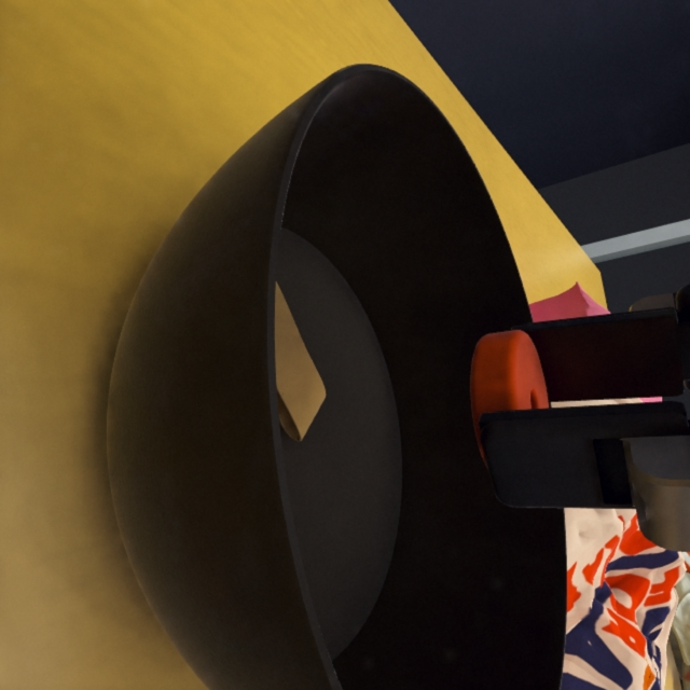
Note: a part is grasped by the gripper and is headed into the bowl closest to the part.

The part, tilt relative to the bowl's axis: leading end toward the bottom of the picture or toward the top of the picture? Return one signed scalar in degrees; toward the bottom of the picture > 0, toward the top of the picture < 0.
-3
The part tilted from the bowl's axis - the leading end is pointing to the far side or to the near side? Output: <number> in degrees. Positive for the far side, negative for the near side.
-1
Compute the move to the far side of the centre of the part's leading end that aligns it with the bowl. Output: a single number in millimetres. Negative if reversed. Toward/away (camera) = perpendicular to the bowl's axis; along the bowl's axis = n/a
1
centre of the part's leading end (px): [492, 407]
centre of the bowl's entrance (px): [482, 409]
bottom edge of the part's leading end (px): [501, 482]
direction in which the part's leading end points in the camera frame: [-0.86, 0.13, 0.49]
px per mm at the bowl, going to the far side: 1.2
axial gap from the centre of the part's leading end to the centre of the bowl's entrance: 3 mm
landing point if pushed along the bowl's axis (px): [481, 409]
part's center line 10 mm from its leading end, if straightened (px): [533, 402]
